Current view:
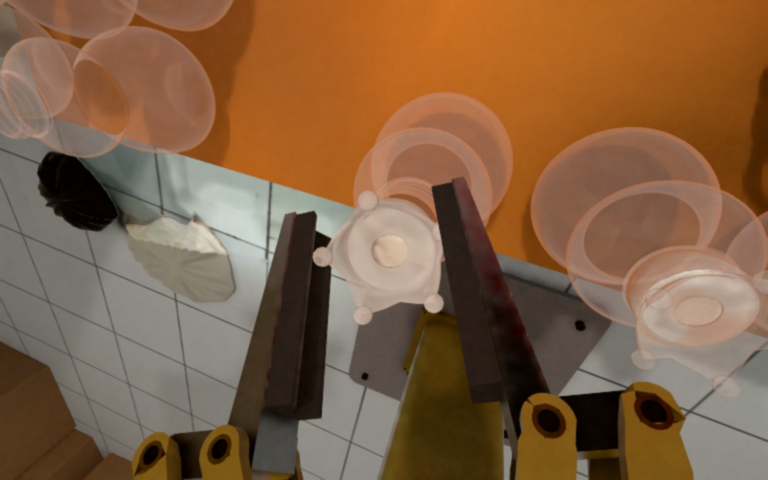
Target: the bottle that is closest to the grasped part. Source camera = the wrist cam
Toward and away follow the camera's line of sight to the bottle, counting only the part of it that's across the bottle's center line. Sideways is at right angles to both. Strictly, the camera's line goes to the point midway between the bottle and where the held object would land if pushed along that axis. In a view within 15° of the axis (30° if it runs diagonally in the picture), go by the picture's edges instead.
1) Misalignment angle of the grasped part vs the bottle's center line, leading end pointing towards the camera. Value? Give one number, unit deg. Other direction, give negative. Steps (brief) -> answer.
If it were straight, the grasped part would be seen about 31° from end-on
It's seen about 18° from end-on
Its tail end leans 31 - 18 = 13° closer to the camera, so its leading end points farther from the camera
Answer: -13

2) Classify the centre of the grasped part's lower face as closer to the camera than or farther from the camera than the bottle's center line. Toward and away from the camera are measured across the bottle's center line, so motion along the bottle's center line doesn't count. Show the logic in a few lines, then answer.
Leading end at [393, 240], bottle at [402, 228]
Gap along the axis ≈ 6.1 mm
Pushed straight on, it lands at [396, 234]
Its miss has a component of 8.6 px farther from the camera
Scale that way ≈ 1.88 px/mm
Offset = 8.6 / 1.88 = 4.6 mm
Answer: farther

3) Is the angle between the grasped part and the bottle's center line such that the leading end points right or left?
left

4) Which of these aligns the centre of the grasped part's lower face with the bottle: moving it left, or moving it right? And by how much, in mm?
0.7 mm right
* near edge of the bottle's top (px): [422, 196]
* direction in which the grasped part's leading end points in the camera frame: [0.13, -0.29, 0.95]
